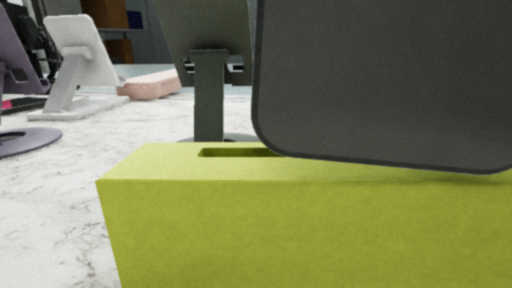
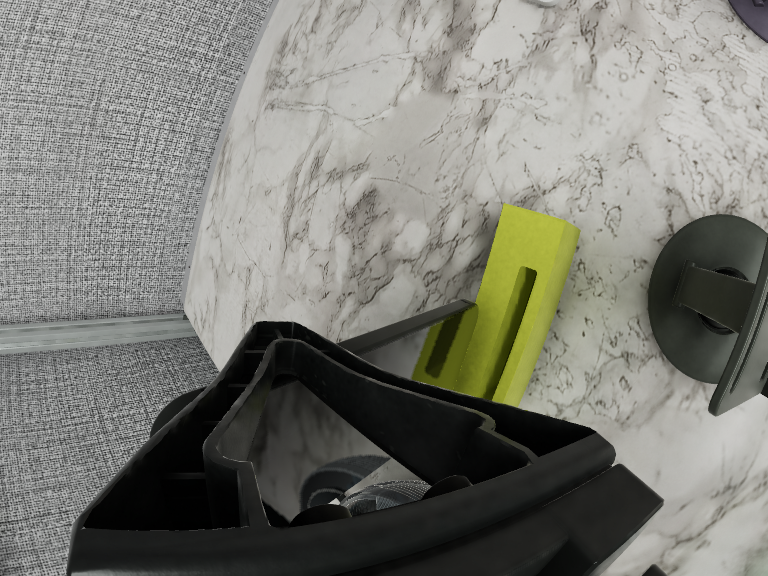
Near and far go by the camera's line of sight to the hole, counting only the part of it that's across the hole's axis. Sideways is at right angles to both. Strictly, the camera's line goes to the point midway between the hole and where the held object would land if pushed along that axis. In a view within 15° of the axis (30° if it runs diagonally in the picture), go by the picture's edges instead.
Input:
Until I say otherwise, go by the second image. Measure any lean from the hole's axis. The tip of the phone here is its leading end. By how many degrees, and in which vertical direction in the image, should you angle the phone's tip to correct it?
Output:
5.6° down
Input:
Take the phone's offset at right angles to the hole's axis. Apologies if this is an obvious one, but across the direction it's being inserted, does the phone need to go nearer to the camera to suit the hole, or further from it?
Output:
nearer
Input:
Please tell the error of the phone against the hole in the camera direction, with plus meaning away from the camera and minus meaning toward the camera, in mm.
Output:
+27 mm
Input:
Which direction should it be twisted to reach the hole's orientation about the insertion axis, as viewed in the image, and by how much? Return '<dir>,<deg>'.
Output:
counterclockwise,2.3
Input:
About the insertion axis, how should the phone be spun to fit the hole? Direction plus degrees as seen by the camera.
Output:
CCW 2.3°
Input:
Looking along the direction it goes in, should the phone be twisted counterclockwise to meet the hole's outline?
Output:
Yes.
